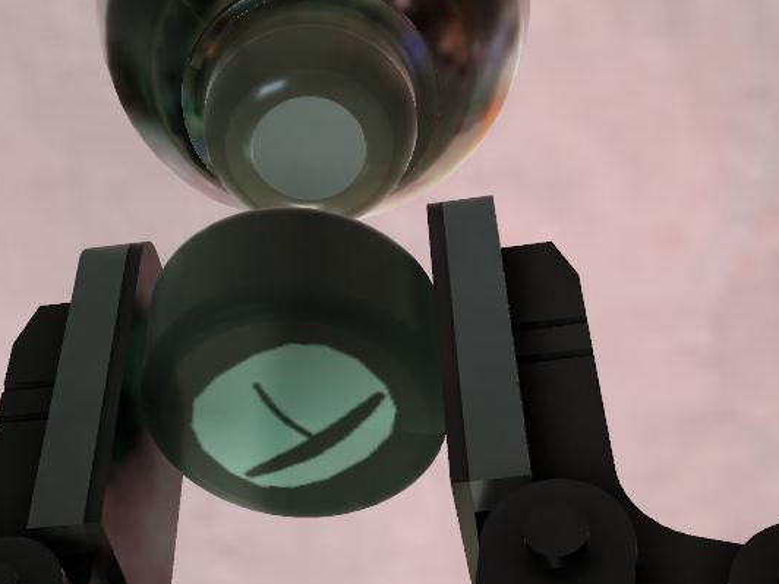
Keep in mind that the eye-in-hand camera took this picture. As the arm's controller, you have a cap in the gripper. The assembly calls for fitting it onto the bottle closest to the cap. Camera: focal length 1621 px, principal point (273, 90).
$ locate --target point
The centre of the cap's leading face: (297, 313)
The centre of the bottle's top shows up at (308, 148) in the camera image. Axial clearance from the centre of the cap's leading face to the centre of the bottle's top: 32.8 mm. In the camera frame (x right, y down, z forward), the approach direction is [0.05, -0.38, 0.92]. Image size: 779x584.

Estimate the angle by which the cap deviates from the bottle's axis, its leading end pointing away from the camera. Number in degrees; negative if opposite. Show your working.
Leading end at (297, 313)
10 mm back along its center line: (293, 381)
If it were straight, that would be at (293, 366)
The difference has a component of 15.2 px away from the camera
At about 9.0 px/mm, that's 15.2 / 9.0 = 1.7 mm
Its tail end leans asin(1.7 / 10) = 10° that way, so its leading end points toward the camera
Final answer: -10
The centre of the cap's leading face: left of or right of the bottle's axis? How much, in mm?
0.3 mm right
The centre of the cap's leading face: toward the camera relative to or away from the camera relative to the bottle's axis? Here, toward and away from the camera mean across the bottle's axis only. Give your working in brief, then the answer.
Leading end at (297, 313), bottle at (308, 148)
Gap along the axis ≈ 32.8 mm
Pushed straight on, it lands at (308, 175)
Its miss has a component of 27.1 px away from the camera
Scale that way ≈ 7.62 px/mm
Offset = 27.1 / 7.62 = 3.6 mm
Final answer: away
